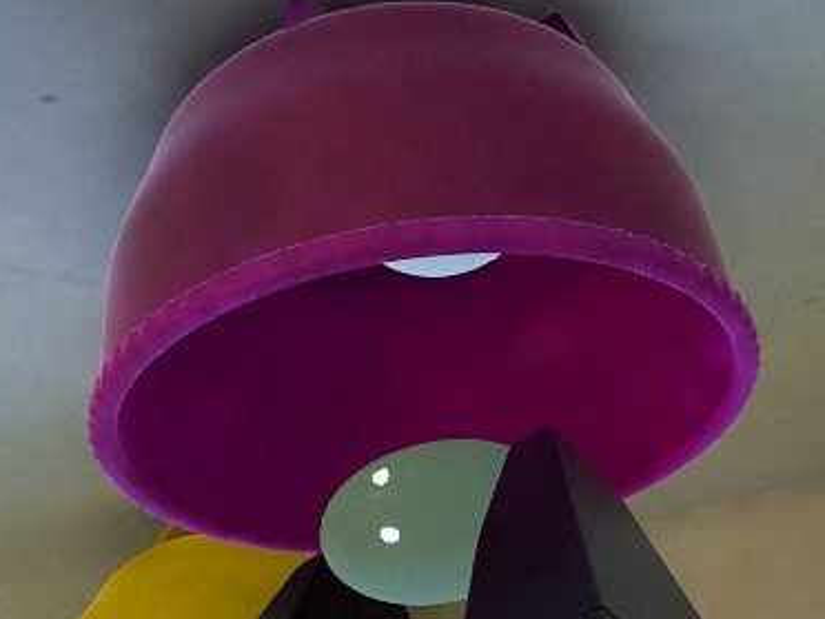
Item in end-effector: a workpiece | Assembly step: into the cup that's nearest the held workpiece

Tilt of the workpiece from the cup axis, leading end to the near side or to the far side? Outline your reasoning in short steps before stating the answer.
If it were straight, the workpiece would be seen about 66° from end-on
It's seen about 58° from end-on
Its tail end leans 66 - 58 = 8° to the near side, so its leading end points to the far side
Final answer: Far side
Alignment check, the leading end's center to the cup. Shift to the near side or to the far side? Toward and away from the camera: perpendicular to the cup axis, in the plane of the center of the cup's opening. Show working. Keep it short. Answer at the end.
Leading end at (433,493), cup at (432,428)
Gap along the axis ≈ 6.5 mm
Pushed straight in, it lands at (425,426)
Its miss has a component of 3.5 px to the near side
Scale that way ≈ 5.05 px/mm
Offset = 3.5 / 5.05 = 0.7 mm
Final answer: Far side
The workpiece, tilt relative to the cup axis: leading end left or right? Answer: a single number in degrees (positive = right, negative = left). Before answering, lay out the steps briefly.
Leading end at (433,493)
10 mm back along its center line: (455,597)
If it were straight, that would be at (447,606)
The difference has a component of 8.7 px right
At about 12.29 px/mm, that's 8.7 / 12.29 = 0.7 mm
Its tail end leans asin(0.7 / 10) = 4° that way, so its leading end points left
Final answer: -4
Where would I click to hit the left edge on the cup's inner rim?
(123,469)
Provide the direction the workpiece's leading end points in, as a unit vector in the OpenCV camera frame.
[-0.19, -0.74, 0.65]
